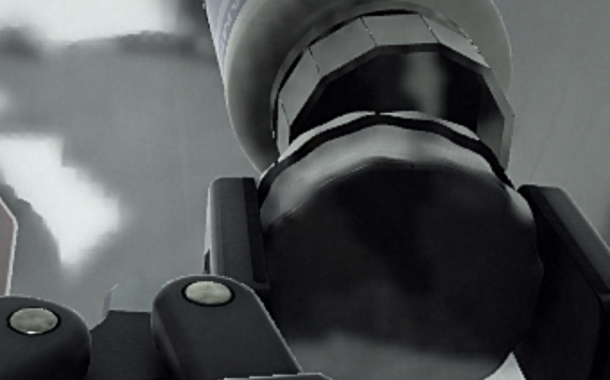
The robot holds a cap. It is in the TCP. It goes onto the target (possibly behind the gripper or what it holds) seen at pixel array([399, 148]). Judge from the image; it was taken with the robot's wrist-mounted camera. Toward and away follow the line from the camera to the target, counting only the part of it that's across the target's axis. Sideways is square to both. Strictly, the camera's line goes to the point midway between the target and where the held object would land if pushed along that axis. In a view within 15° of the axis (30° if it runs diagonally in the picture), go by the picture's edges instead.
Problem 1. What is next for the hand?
Tilt the cap's back end 5 deg farther from the camera, pivoting on its leading end. Move the cap 8.2 mm right and 5.5 mm closer to the camera. Then guide it straight on.
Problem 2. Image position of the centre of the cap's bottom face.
(378, 239)
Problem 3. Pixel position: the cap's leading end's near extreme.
(323, 122)
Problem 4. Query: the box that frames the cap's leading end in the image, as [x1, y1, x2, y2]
[239, 109, 521, 357]
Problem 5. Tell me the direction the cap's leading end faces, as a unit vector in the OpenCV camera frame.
[0.06, -0.43, 0.90]
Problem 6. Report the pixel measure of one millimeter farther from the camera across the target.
5.8
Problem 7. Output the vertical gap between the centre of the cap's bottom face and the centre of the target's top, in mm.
12.1
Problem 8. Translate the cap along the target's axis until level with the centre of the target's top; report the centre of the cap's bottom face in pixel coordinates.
(361, 199)
